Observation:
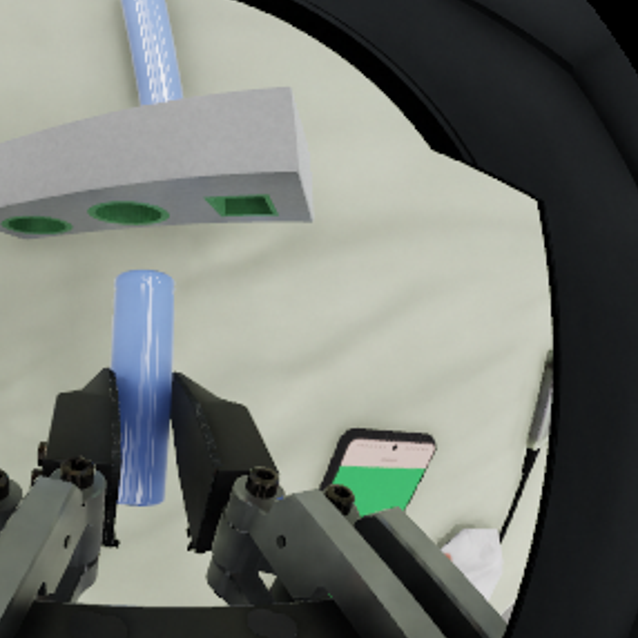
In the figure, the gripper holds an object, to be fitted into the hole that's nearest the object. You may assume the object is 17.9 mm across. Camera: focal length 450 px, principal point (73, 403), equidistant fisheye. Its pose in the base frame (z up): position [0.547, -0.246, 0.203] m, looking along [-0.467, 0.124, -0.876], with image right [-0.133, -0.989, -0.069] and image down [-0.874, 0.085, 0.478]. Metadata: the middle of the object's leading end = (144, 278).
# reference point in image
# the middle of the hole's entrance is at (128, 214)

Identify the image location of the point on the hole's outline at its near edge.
(128, 203)
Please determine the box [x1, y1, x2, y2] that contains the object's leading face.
[114, 268, 174, 287]
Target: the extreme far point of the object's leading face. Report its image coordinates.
(143, 287)
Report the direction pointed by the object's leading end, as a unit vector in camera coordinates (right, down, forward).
[0.06, -1.00, 0.04]
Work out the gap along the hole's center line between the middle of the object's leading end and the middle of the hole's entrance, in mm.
20 mm
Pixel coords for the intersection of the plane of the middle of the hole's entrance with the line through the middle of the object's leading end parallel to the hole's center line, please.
(146, 215)
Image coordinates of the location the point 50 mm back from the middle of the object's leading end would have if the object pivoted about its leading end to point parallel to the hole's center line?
(134, 444)
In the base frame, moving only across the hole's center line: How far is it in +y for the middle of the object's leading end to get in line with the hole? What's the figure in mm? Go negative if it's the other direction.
+6
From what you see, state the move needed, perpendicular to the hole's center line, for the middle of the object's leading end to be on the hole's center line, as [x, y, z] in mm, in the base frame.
[0.8, 5.5, -0.3]
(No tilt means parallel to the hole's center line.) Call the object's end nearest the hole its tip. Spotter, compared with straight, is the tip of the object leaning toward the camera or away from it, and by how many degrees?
Away from the camera, 10°
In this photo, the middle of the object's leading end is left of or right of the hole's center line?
right
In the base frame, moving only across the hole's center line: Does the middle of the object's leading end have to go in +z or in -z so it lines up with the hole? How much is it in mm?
Can't tell exactly from this view: somewhere between 6 mm -z and 5 mm +z. A closer look or another angle would help.
